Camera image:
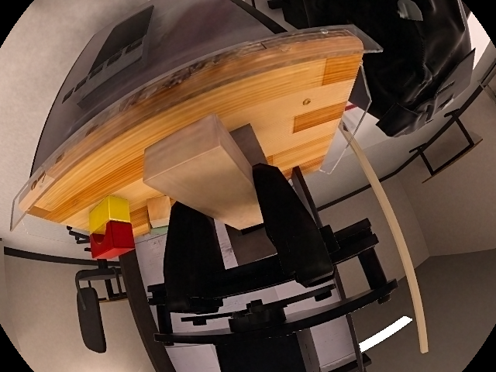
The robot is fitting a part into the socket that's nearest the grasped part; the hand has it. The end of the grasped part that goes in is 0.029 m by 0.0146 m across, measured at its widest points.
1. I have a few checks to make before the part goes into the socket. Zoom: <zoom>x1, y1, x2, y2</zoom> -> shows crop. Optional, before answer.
<zoom>170, 140, 330, 300</zoom>
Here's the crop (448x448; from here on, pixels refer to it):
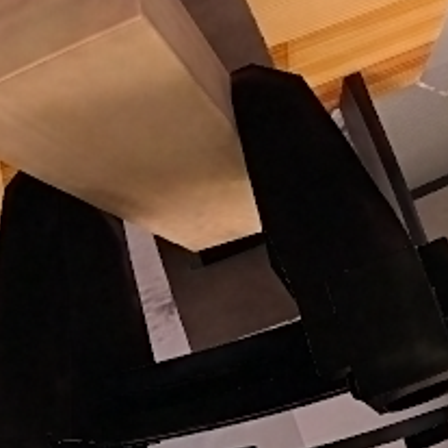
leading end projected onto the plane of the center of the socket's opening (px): (242, 210)
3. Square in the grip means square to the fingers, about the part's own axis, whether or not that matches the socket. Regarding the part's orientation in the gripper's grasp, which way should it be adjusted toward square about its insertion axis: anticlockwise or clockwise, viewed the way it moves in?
Anticlockwise
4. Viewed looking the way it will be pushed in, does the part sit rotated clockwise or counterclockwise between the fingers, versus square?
clockwise
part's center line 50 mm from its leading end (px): (161, 148)
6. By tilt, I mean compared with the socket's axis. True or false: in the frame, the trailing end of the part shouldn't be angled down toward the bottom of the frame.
False
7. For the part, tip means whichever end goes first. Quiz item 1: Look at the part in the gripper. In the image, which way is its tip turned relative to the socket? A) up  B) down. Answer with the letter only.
B
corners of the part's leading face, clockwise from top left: (182, 199), (288, 164), (304, 218), (194, 252)
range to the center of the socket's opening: 13.8 cm
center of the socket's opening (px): (236, 220)
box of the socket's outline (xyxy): [171, 168, 304, 271]
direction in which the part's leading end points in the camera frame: [0.30, 0.34, 0.89]
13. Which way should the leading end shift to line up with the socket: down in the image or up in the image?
down
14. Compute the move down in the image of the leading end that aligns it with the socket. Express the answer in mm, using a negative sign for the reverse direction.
2
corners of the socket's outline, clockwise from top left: (171, 212), (281, 168), (304, 227), (191, 271)
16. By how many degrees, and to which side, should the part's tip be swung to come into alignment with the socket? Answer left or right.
4 degrees, left
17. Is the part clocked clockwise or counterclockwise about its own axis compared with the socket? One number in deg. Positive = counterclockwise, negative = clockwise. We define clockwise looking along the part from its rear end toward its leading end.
-5
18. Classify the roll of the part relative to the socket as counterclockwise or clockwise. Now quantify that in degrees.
clockwise, 5°
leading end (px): (241, 209)
